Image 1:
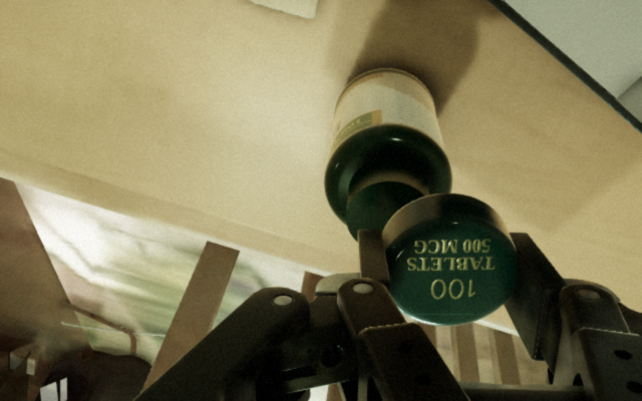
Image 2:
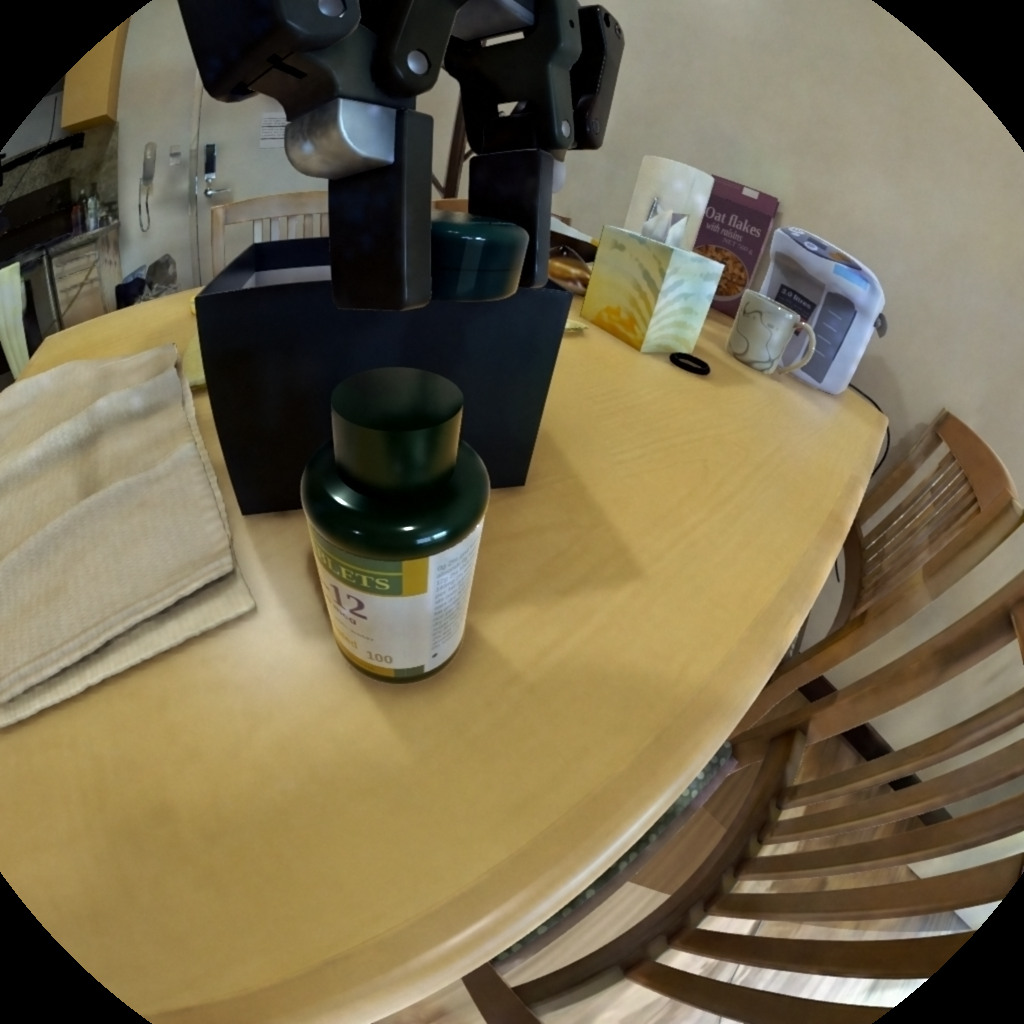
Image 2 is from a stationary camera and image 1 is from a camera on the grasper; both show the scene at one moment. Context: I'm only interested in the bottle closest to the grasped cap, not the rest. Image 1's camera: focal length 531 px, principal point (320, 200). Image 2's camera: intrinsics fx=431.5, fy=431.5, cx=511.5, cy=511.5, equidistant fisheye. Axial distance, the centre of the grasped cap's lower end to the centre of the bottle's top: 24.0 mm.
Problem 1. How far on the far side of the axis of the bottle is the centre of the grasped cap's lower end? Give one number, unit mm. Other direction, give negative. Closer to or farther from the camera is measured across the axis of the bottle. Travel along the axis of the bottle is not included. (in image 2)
15.5

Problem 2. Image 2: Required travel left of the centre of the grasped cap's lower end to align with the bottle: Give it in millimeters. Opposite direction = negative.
6.3

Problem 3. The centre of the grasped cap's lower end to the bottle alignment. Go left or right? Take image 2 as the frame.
Left
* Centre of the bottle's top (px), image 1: (389, 219)
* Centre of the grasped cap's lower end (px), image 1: (443, 246)
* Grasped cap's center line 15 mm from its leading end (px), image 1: (449, 277)
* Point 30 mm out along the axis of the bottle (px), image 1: (391, 271)
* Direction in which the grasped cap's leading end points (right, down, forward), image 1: [0.08, -0.52, 0.85]
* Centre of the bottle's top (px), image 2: (397, 394)
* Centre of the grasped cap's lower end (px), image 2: (434, 279)
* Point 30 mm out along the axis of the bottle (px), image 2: (406, 266)
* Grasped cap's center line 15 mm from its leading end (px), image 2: (443, 218)
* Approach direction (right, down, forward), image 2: [-0.18, 0.72, 0.67]
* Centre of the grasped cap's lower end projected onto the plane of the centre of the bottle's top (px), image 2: (425, 368)
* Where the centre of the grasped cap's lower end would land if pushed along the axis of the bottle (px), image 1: (435, 206)
